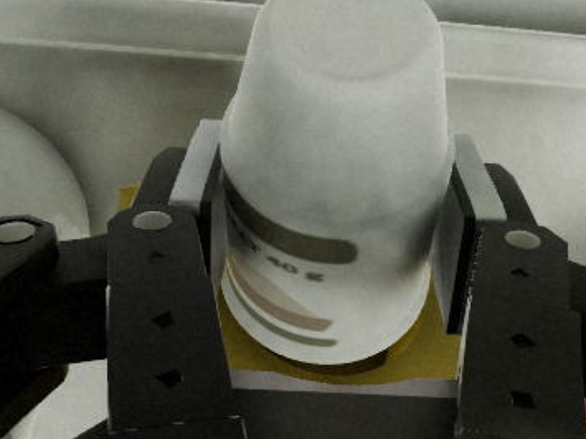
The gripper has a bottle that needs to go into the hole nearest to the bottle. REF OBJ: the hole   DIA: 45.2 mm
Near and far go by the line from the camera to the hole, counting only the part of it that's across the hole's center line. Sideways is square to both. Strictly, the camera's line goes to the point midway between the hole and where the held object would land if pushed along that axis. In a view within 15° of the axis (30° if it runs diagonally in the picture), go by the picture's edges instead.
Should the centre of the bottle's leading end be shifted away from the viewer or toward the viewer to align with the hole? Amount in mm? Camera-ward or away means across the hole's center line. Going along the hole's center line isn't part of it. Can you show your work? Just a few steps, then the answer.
Leading end at x=324, y=267, hole at x=327, y=274
Gap along the axis ≈ 7.5 mm
Pushed straight in, it lands at x=315, y=283
Its miss has a component of 13.5 px toward the viewer
Scale that way ≈ 4.02 px/mm
Offset = 13.5 / 4.02 = 3.4 mm
Final answer: away, 3.4 mm

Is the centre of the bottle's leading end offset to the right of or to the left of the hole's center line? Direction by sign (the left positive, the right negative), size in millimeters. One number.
+1.3

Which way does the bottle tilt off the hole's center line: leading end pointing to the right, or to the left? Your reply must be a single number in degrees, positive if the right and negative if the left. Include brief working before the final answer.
Leading end at x=324, y=267
50 mm back along its center line: x=340, y=111
If it were straight, that would be at x=402, y=125
The difference has a component of 60.7 px to the left
At about 6.28 px/mm, that's 60.7 / 6.28 = 9.7 mm
Its rear end leans asin(9.7 / 50) = 11° that way, so its leading end points to the right
Final answer: +11

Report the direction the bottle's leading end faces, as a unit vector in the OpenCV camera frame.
[-0.03, 0.60, 0.80]

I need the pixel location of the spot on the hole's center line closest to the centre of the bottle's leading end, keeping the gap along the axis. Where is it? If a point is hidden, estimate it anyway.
x=336, y=258
